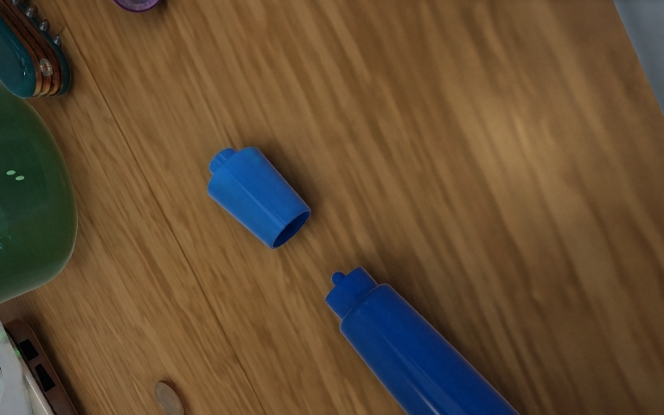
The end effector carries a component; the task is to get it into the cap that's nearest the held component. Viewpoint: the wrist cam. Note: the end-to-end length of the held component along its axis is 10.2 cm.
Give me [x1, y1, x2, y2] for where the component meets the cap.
[220, 155, 480, 415]
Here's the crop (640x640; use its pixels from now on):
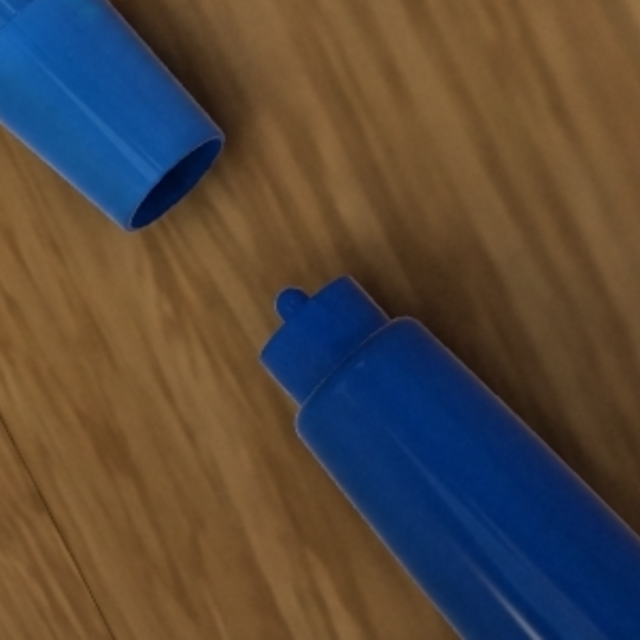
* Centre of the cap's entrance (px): [176, 183]
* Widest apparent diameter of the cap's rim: 125 px
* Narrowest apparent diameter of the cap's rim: 28 px
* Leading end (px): [280, 291]

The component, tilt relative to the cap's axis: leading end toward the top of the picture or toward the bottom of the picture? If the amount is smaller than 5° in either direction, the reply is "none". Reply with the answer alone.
none

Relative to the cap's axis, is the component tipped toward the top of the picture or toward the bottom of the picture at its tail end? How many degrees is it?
Down, 3°
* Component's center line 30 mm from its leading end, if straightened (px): [504, 514]
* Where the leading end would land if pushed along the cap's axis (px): [174, 185]
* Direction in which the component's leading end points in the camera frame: [-0.66, -0.67, 0.33]
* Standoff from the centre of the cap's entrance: 16 mm
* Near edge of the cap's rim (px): [166, 173]

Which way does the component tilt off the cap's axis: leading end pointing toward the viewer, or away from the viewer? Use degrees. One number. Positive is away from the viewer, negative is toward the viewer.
+8

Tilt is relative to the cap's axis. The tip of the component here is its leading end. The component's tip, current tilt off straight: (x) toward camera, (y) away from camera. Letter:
y
